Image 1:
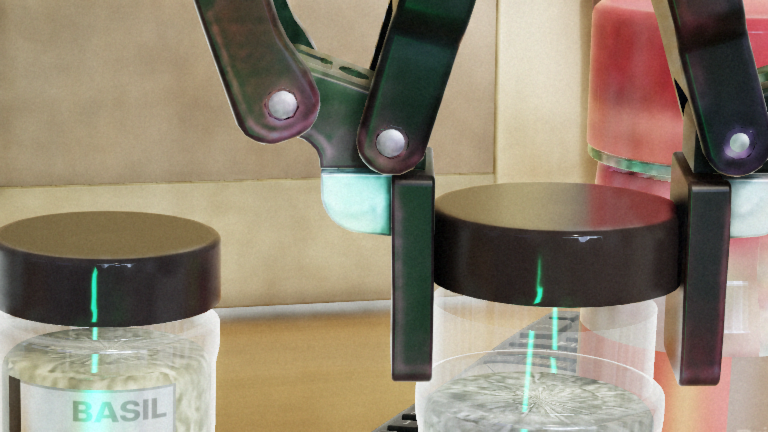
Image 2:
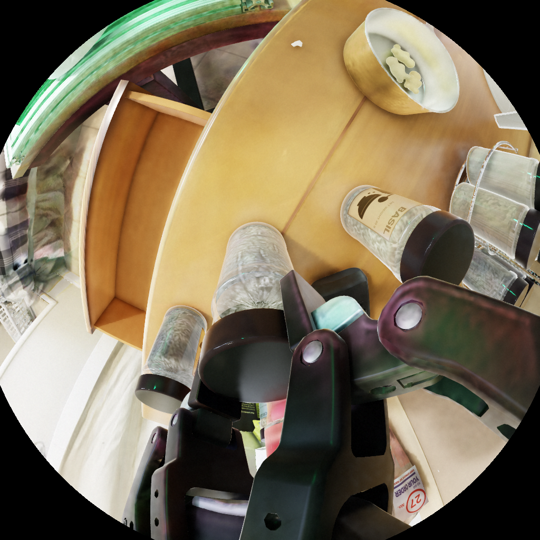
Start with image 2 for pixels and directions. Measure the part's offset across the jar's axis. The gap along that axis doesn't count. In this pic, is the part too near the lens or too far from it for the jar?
Too far
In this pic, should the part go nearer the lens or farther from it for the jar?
Nearer
